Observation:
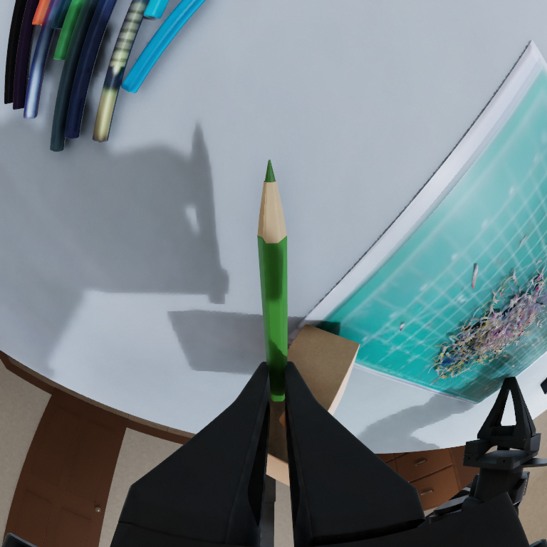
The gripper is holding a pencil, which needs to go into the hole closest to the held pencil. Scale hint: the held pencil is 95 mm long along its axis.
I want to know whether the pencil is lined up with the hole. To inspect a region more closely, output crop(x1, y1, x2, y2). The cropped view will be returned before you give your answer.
crop(230, 350, 330, 450)
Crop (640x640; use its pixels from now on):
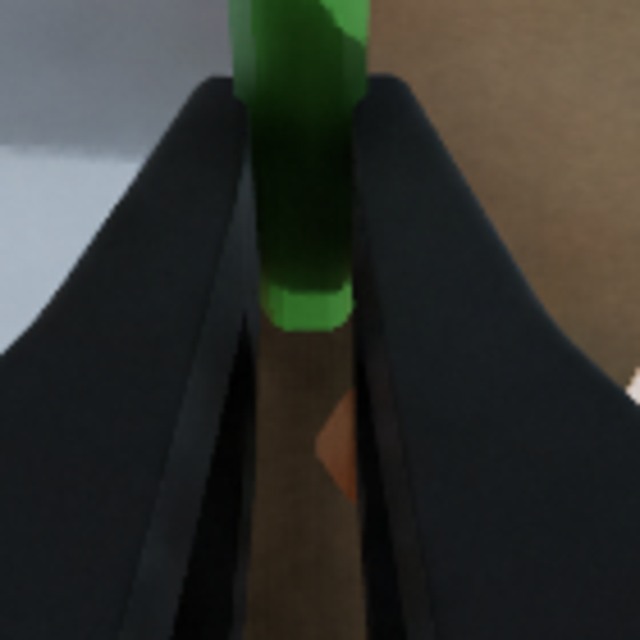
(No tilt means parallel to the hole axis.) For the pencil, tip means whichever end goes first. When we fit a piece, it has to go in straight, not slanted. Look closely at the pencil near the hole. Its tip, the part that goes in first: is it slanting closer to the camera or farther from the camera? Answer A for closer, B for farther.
A
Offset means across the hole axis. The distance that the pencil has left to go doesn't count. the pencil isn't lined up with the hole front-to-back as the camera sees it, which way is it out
back, away from the camera
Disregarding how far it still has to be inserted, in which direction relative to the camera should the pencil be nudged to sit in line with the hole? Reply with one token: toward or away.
toward
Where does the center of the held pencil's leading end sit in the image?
(308, 289)
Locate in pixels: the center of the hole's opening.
(394, 444)
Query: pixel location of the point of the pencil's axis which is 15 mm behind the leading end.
(303, 166)
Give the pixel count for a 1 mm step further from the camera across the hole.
12.4
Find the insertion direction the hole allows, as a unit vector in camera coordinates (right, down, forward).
[0.03, 0.80, 0.59]
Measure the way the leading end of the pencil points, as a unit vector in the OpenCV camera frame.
[0.03, 0.84, 0.53]
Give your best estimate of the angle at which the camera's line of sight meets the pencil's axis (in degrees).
32°
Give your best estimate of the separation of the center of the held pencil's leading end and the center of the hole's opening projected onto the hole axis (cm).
0.91 cm
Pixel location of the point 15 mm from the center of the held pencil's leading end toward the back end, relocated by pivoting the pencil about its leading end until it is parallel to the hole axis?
(303, 180)
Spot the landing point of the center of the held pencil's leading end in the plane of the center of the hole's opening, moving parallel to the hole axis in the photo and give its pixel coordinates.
(311, 345)
